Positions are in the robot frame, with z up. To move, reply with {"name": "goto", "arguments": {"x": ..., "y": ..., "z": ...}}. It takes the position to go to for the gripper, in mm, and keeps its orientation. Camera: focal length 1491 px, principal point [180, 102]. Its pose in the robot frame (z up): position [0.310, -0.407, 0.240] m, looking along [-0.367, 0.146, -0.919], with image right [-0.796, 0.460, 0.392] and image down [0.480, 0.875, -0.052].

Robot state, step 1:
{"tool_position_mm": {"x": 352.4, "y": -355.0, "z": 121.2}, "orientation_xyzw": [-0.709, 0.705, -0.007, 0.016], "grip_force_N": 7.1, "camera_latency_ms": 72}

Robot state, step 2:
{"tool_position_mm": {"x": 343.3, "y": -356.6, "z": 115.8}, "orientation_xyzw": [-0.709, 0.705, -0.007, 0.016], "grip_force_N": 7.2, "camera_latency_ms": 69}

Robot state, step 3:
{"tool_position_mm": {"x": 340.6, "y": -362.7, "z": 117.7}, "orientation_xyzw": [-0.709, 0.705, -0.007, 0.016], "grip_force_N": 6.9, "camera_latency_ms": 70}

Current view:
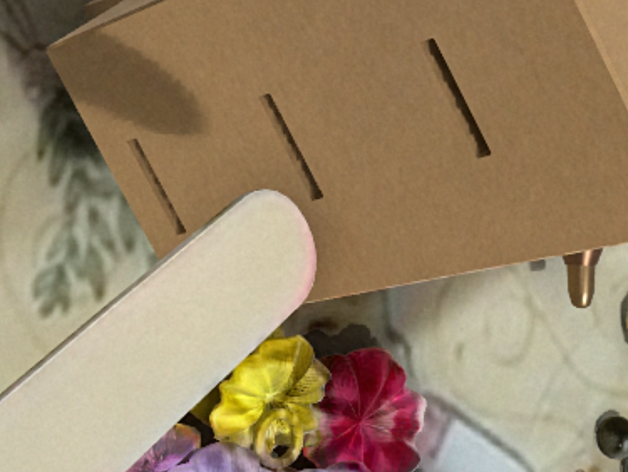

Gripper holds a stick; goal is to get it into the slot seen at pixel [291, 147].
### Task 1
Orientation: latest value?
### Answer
[-0.709, 0.705, -0.007, 0.016]

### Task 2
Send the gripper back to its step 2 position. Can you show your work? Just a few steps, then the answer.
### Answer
Now at {"x": 340.6, "y": -362.7, "z": 117.7}
Move by {"x": 2.7, "y": 6.1, "z": -1.9}
x: 340.6 + 2.7 = 343.3
y: -362.7 + 6.1 = -356.6
z: 117.7 - 1.9 = 115.8
=> {"name": "goto", "arguments": {"x": 343.3, "y": -356.6, "z": 115.8}}

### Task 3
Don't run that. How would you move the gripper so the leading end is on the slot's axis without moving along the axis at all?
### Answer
{"name": "goto", "arguments": {"x": 343.4, "y": -368.5, "z": 110.7}}
